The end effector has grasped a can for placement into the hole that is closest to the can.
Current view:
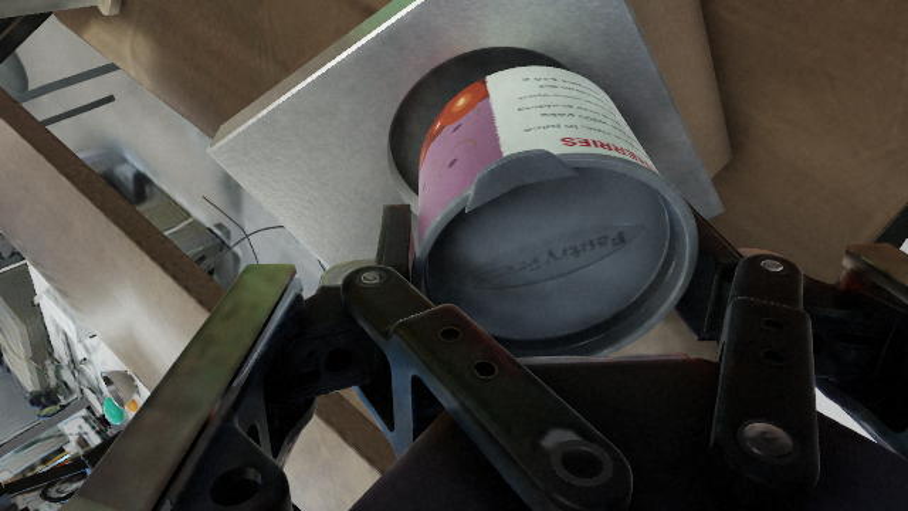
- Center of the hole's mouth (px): (494, 153)
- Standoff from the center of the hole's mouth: 5.0 mm
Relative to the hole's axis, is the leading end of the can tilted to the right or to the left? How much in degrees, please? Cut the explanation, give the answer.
Left, 1°
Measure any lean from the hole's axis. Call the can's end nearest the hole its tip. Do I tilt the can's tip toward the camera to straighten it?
No.
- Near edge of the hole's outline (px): (469, 49)
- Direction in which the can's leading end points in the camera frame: [-0.06, -0.65, 0.76]
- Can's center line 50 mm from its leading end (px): (553, 275)
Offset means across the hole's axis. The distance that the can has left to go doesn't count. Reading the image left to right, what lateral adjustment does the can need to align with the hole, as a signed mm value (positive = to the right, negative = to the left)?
-7.5 mm
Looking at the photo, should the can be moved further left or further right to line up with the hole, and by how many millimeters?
Further left, 7.5 mm
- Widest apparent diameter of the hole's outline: 216 px
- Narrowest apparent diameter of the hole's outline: 189 px
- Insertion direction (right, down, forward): [-0.04, -0.61, 0.79]
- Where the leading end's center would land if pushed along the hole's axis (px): (519, 155)
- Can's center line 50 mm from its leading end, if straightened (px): (548, 268)
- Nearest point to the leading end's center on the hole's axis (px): (495, 161)
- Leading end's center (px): (521, 163)
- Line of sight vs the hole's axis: 29°
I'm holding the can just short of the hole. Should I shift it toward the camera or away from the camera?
I should shift it toward the camera.
